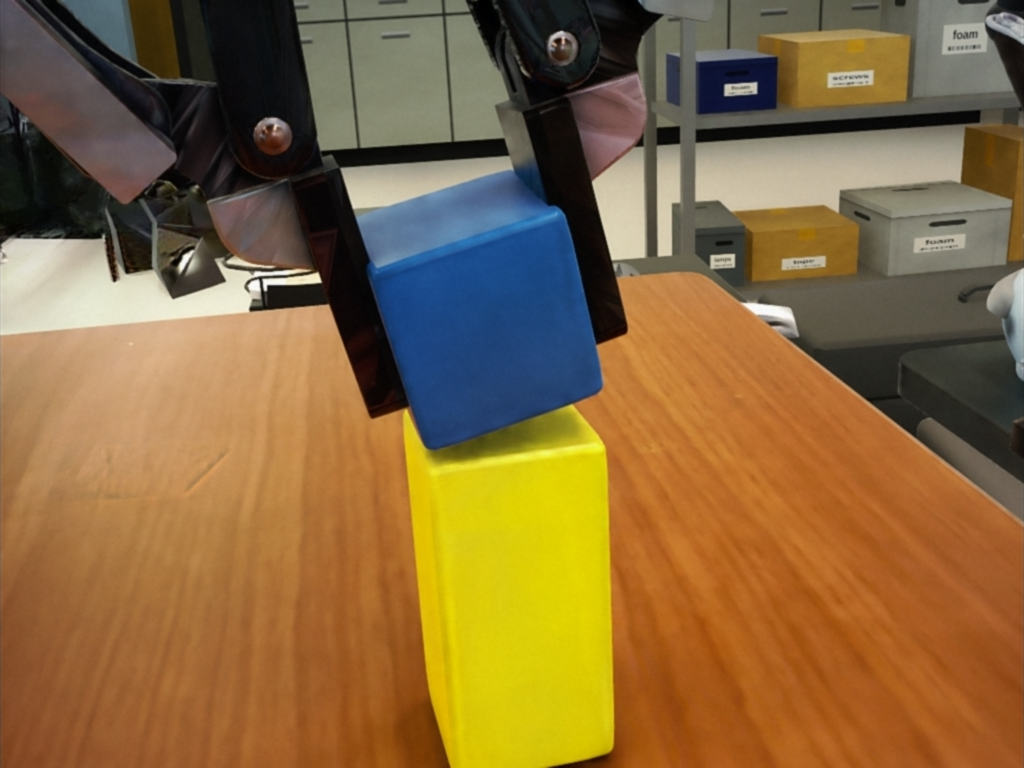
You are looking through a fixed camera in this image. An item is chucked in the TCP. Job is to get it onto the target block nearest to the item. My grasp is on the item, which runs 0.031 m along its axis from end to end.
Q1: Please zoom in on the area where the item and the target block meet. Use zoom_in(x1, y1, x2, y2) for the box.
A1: zoom_in(280, 90, 750, 560)
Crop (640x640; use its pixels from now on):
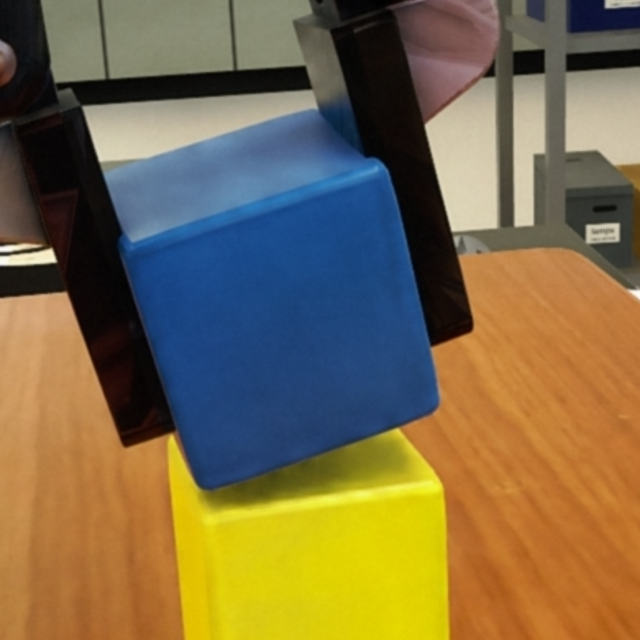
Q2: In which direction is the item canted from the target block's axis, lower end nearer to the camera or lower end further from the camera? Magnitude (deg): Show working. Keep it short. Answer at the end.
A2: If it were straight, the item would be seen about 70° from end-on
It's seen about 64° from end-on
Its upper end leans 70 - 64 = 6° nearer to the camera, so its lower end points further from the camera
Answer: Further, 6°
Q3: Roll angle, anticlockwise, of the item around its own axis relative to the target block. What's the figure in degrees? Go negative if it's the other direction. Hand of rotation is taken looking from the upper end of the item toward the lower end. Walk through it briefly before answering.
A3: Across its lower end, its midline runs from (176, 446) to (409, 366)
Matched to the target block, that would run from (176, 445) to (410, 367)
So it's rolled about 1° anticlockwise
Answer: 1
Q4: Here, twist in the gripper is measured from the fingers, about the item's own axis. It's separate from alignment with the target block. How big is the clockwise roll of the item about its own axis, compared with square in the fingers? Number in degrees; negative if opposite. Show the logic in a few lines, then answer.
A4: Across its lower end, its midline runs from (176, 446) to (409, 366)
Square in the fingers, that would run from (175, 444) to (411, 368)
So it's rolled about 2° anticlockwise
Answer: -2
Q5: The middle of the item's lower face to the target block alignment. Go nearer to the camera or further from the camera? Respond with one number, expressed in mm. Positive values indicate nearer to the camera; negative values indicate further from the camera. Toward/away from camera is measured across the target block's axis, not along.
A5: -0.5
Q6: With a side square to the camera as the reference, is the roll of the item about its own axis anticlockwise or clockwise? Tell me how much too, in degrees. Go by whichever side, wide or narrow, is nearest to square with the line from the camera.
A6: Anticlockwise, 8°
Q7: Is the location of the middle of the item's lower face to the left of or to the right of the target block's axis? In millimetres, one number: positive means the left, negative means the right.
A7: 0.1
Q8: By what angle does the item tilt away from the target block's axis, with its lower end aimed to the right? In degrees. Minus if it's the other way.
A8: 11
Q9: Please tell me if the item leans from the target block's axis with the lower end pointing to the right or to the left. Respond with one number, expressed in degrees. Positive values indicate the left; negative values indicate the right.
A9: -11
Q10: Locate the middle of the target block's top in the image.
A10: (298, 452)
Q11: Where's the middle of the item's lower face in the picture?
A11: (294, 406)
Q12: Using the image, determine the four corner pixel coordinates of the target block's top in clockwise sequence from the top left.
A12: (163, 427), (381, 398), (448, 480), (199, 516)
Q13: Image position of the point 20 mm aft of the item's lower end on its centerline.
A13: (253, 256)
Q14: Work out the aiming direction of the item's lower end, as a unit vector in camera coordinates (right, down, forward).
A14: [0.23, 0.87, 0.44]
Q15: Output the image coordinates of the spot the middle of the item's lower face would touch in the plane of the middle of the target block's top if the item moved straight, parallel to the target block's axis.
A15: (297, 453)
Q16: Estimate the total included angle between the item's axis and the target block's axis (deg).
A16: 12°
